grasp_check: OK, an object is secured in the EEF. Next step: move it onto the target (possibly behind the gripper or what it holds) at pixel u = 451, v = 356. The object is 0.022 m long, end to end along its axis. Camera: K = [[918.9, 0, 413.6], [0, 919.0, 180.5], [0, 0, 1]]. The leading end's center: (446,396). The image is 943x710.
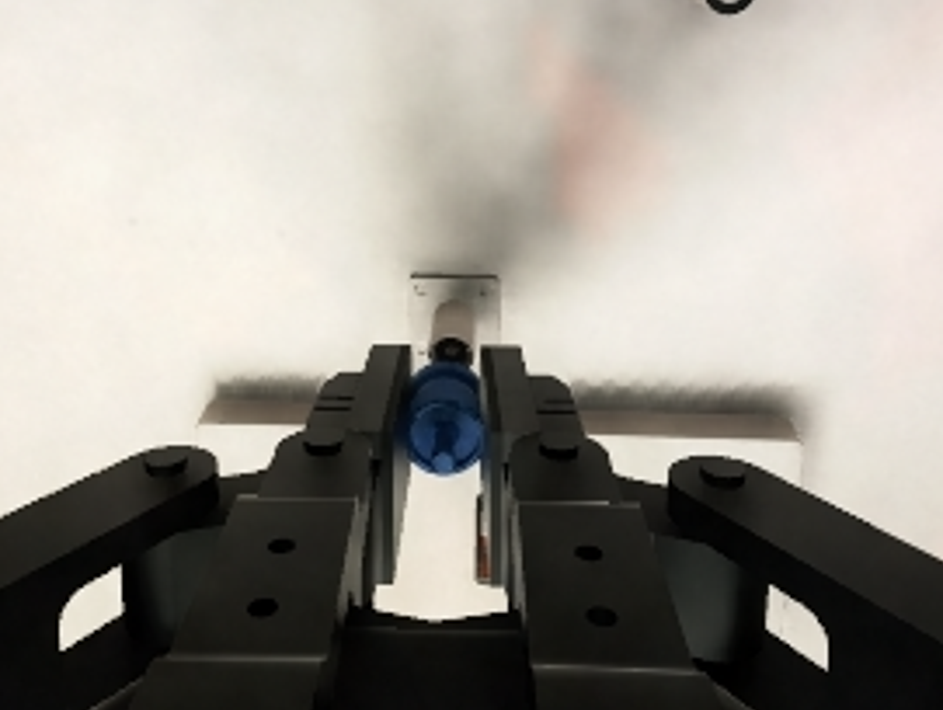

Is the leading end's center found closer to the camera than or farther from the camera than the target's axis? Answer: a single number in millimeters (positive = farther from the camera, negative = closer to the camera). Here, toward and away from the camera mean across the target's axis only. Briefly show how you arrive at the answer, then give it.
Leading end at (446,396), target at (451,356)
Gap along the axis ≈ 1.7 mm
Pushed straight on, it lands at (446,391)
Its miss has a component of 34.4 px farther from the camera
Scale that way ≈ 5.04 px/mm
Offset = 34.4 / 5.04 = 6.8 mm
Answer: 6.8
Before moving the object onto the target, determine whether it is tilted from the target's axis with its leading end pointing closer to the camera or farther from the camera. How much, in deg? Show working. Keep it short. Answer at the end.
If it were straight, the object would be seen about 30° from end-on
It's seen about 26° from end-on
Its back end leans 30 - 26 = 4° closer to the camera, so its leading end points farther from the camera
Answer: 4° farther
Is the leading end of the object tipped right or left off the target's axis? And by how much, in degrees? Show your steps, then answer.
Leading end at (446,396)
20 mm back along its center line: (444,454)
If it were straight, that would be at (441,462)
The difference has a component of 2.1 px right
At about 6.43 px/mm, that's 2.1 / 6.43 = 0.3 mm
Its back end leans asin(0.3 / 20) = 1° that way, so its leading end points left
Answer: 1° left
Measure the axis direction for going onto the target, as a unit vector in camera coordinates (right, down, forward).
[0.07, -0.29, 0.95]
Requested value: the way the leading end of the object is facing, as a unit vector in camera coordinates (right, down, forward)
[0.05, -0.23, 0.97]
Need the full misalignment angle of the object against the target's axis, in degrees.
4
